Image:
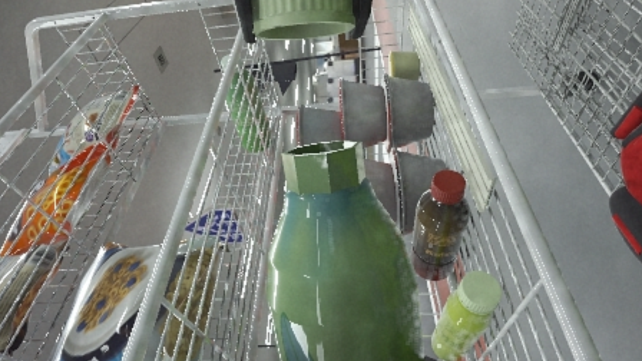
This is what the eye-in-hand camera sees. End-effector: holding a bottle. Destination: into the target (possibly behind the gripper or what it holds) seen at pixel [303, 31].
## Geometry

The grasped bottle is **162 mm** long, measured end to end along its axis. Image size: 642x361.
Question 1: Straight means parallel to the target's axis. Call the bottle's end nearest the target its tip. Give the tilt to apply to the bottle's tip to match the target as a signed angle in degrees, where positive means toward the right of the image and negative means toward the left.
+3°
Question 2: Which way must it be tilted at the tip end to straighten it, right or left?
right
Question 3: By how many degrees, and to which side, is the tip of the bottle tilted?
3° to the left
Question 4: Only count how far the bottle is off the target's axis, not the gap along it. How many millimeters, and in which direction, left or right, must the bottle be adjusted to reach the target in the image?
2.4 mm, left
